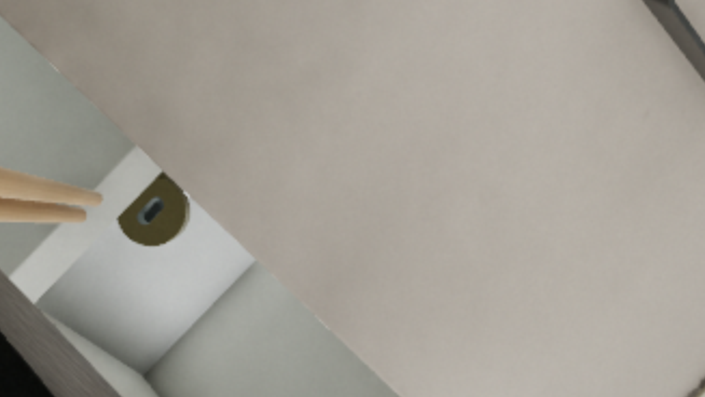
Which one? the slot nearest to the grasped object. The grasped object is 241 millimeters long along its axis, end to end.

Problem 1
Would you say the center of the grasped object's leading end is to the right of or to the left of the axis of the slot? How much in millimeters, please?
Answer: left, 8.3 mm
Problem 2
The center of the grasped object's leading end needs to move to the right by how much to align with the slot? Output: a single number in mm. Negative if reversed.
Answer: +8.3
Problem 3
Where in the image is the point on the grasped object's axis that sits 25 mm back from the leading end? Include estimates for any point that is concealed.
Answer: (70,205)
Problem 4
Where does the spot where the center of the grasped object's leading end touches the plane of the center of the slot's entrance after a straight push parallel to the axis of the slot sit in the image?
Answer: (131,207)
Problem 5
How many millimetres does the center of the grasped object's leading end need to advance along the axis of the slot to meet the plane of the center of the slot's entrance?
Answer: Unclear from nearly end-on: probably 114 to 160 mm. A side view would help.
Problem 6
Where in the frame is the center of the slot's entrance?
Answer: (150,211)
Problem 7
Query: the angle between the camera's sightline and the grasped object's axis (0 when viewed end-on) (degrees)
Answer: 12°
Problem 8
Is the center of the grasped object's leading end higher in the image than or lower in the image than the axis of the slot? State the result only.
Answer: higher
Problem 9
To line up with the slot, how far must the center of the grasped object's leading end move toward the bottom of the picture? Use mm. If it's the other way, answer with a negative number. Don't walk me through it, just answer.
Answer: +1.6
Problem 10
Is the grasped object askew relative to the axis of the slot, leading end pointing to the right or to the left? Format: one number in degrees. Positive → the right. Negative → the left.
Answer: +3
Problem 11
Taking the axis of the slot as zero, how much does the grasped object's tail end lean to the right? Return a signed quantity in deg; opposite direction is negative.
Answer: -3
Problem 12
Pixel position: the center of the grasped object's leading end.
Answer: (88,207)
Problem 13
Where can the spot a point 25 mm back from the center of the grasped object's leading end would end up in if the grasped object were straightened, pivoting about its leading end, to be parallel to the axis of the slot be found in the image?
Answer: (75,207)
